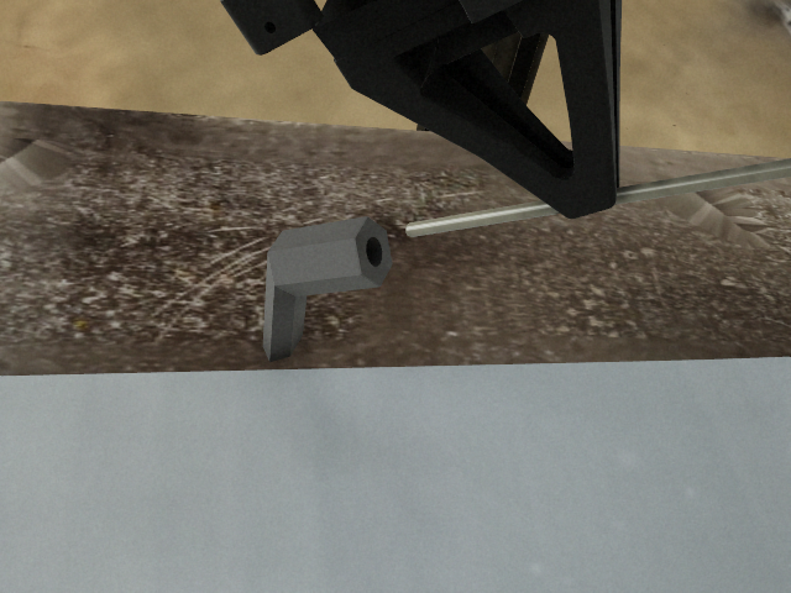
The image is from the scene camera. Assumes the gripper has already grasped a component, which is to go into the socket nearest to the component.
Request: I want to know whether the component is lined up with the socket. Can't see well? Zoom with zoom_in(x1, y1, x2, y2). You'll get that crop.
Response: zoom_in(350, 150, 500, 300)
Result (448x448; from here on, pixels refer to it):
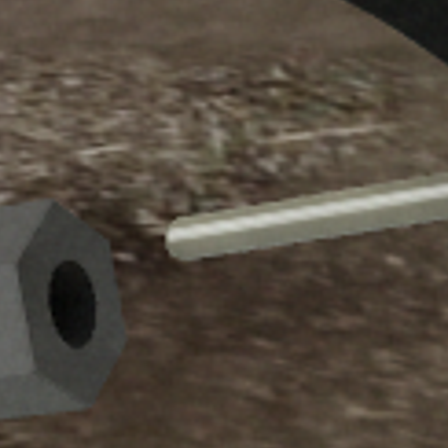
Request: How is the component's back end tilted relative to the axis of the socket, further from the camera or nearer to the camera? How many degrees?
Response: further, 0.6 deg
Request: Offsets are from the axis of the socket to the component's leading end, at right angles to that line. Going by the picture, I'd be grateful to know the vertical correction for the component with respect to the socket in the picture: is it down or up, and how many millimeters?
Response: Down, 5.2 mm
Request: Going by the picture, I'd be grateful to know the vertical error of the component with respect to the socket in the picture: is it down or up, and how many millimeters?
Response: Up, 5.2 mm
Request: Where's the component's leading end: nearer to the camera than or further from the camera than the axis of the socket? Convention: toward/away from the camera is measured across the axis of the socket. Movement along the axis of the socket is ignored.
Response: further
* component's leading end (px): (173, 240)
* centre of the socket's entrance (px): (73, 303)
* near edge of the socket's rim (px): (49, 307)
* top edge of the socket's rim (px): (66, 258)
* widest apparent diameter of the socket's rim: 89 px
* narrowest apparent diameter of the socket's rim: 46 px
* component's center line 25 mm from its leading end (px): (384, 205)
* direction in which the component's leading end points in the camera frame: [-0.86, 0.10, 0.50]
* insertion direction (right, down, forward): [-0.86, 0.09, 0.51]
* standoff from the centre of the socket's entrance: 12.1 mm
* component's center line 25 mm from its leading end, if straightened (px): (383, 207)
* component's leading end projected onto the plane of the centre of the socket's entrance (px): (78, 255)
